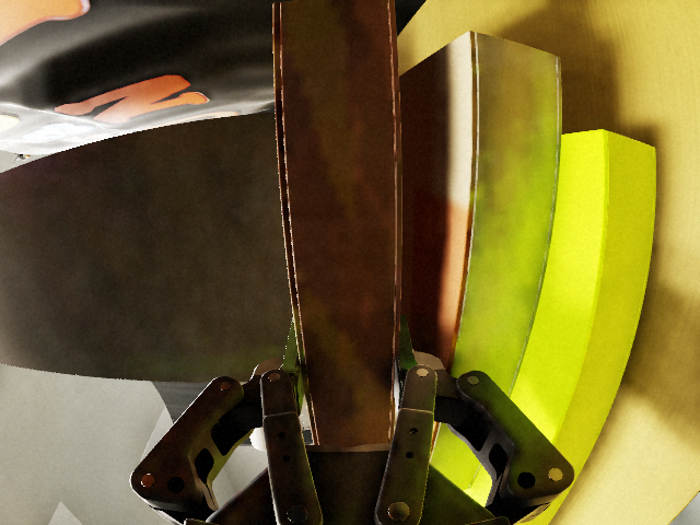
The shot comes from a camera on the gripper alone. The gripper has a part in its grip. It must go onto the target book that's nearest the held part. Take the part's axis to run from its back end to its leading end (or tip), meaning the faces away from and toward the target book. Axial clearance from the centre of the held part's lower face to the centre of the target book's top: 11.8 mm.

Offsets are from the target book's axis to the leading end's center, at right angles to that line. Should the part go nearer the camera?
Yes

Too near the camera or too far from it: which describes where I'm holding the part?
Too far from it.

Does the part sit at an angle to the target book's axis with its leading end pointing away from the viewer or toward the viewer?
toward

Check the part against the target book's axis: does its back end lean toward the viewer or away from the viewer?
away

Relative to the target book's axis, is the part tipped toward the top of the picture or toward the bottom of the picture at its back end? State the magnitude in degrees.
0°

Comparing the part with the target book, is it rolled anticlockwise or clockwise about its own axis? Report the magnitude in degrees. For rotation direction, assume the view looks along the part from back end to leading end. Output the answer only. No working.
1° anticlockwise
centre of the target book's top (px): (393, 280)
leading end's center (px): (371, 278)
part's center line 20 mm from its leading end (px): (340, 281)
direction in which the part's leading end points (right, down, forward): [1.00, -0.06, 0.06]
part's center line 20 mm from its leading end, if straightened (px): (340, 281)
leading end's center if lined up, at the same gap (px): (375, 282)
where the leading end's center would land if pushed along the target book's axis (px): (388, 277)
